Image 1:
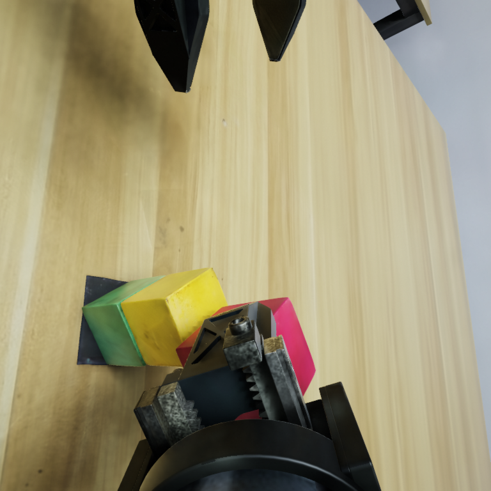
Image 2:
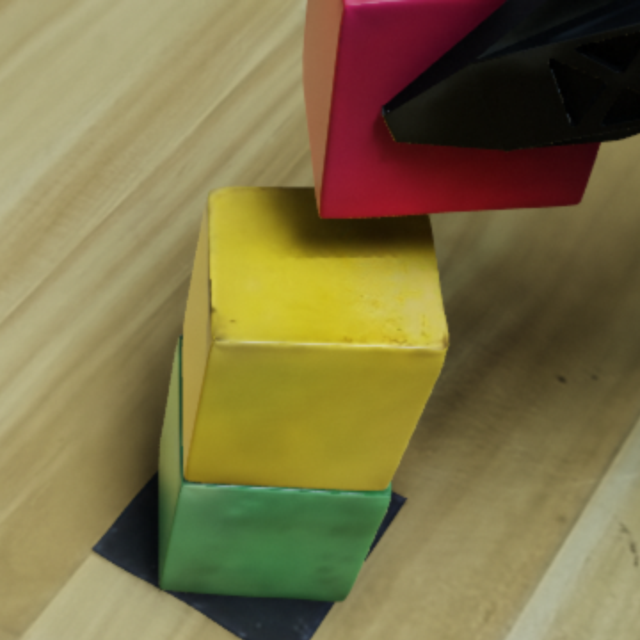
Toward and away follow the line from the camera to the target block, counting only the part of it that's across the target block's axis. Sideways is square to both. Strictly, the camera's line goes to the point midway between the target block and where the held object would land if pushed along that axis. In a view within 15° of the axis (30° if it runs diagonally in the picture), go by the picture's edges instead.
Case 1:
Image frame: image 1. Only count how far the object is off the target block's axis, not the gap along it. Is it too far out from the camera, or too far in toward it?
Too far in toward the camera, 5.1 mm.

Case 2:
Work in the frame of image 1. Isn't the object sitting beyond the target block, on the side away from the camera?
No

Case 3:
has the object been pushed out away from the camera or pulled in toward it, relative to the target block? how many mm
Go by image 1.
pulled in toward the camera, 5.1 mm

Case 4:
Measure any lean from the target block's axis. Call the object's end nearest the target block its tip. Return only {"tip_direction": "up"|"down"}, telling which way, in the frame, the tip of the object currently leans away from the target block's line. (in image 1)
{"tip_direction": "down"}

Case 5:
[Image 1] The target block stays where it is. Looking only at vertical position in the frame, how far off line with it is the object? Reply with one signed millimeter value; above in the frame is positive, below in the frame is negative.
-23.0 mm

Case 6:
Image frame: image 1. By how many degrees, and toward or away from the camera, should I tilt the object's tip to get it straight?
6 degrees, away from the camera.

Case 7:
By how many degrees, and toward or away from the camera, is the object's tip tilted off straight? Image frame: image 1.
6 degrees, toward the camera.
